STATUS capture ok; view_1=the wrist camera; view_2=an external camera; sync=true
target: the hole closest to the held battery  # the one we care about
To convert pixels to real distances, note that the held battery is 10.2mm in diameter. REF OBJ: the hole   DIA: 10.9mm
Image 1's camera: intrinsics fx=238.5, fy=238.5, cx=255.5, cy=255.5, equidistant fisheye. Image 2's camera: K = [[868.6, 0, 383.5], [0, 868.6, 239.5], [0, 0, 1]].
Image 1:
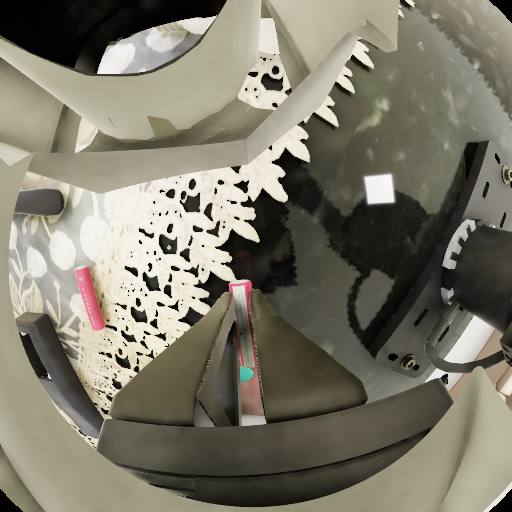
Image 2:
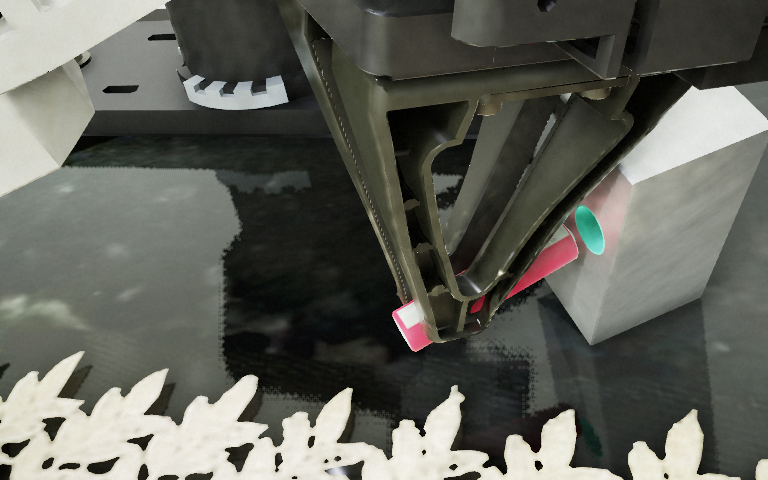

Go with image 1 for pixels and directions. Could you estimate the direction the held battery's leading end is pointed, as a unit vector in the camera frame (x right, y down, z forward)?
[0.12, 0.99, 0.08]
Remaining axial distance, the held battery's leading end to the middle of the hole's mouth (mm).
1.8 mm
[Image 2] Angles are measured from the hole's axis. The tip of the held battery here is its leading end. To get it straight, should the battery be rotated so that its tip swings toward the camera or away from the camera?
Away from the camera
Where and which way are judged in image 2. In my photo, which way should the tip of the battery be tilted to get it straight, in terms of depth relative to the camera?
Away from the camera
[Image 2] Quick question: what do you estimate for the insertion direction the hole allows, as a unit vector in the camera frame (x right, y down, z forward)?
[0.91, -0.36, 0.20]
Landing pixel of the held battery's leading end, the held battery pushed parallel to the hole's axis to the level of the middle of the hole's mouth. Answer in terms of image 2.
[577, 232]
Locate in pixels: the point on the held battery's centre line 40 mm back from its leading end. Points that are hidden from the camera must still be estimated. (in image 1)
[240, 290]
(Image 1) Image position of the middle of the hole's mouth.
[242, 374]
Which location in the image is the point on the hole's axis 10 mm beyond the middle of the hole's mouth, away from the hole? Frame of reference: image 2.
[549, 246]
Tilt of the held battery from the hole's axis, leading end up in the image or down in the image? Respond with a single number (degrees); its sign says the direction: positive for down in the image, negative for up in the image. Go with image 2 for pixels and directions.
-8
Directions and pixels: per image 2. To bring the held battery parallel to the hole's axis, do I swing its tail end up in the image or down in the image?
up
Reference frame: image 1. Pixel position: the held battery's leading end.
[251, 365]
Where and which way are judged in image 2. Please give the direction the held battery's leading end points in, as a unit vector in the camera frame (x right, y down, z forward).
[0.87, -0.49, 0.09]
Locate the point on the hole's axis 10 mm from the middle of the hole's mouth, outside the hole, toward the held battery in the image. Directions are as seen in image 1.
[239, 359]
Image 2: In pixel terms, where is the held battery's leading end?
[570, 235]
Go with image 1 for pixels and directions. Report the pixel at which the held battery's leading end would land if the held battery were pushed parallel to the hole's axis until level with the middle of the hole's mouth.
[251, 367]
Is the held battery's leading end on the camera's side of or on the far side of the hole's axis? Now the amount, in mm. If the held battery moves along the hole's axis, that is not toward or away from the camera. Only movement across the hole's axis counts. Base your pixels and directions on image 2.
far side, 6.4 mm
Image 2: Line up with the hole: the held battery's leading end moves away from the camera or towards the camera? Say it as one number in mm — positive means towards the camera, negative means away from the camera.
+6.4
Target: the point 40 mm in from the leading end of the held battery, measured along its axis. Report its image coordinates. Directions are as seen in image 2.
[418, 323]
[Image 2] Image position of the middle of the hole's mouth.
[589, 229]
